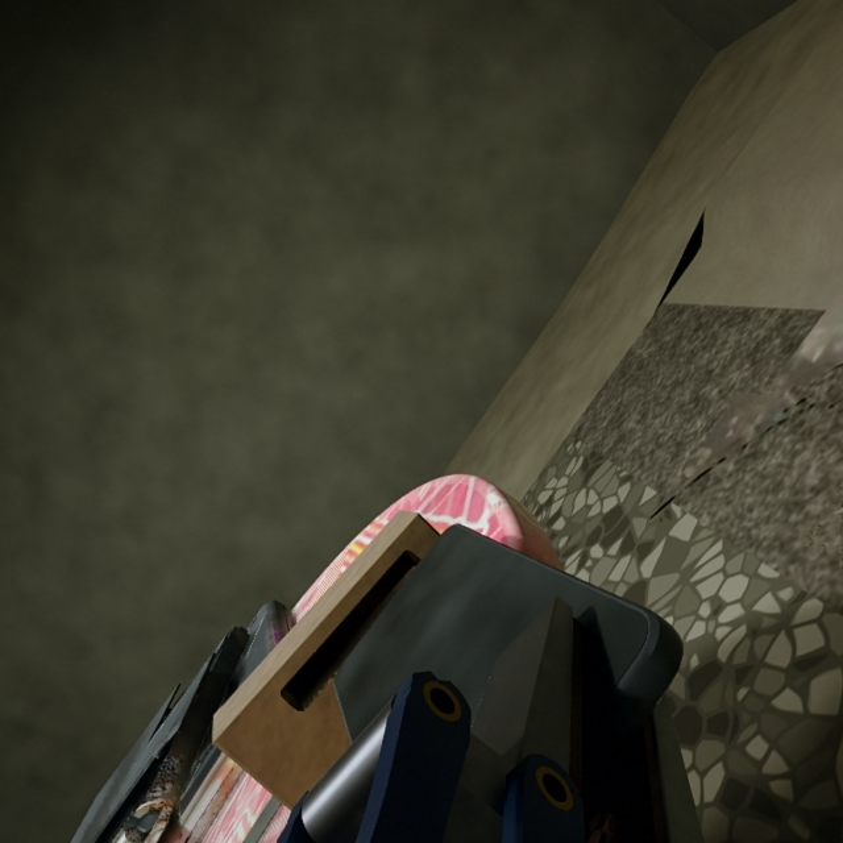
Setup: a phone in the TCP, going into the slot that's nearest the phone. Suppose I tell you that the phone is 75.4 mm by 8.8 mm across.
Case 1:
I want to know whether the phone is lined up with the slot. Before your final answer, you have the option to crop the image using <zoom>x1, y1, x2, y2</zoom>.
<zoom>160, 380, 510, 730</zoom>
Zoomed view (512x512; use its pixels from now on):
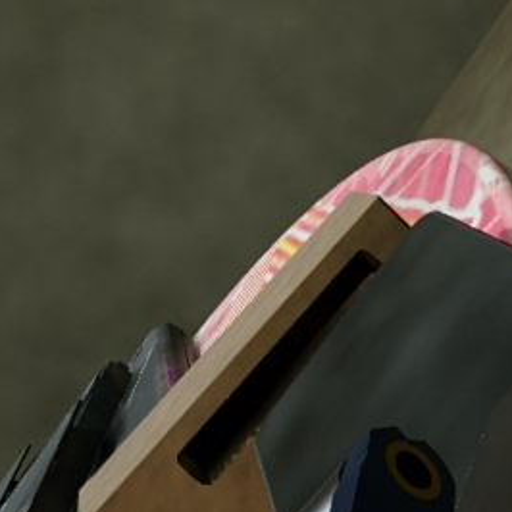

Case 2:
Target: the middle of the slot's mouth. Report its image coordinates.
[287, 364]

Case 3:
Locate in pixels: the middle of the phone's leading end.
[351, 327]

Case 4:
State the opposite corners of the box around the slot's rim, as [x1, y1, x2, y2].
[172, 244, 394, 490]

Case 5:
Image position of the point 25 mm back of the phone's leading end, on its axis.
[370, 350]

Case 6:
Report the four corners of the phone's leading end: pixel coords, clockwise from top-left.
[417, 216], [440, 235], [283, 442], [258, 424]

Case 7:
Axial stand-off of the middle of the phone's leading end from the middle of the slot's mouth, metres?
Hard to tell when looking along the axis: roughly 0.0120 to 0.0460 m. A look from the side would settle it.

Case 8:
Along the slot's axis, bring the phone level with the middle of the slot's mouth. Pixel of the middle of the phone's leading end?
[325, 309]

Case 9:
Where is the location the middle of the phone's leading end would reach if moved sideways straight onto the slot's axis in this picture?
[309, 389]

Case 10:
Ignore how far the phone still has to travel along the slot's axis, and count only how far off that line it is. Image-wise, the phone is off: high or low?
High

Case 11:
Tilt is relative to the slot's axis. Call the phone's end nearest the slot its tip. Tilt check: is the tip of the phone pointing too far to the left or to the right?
right

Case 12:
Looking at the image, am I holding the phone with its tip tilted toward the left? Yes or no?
No

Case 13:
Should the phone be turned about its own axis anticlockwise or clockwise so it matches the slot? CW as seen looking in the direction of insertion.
clockwise

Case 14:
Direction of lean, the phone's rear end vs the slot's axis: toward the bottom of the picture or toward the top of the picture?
down
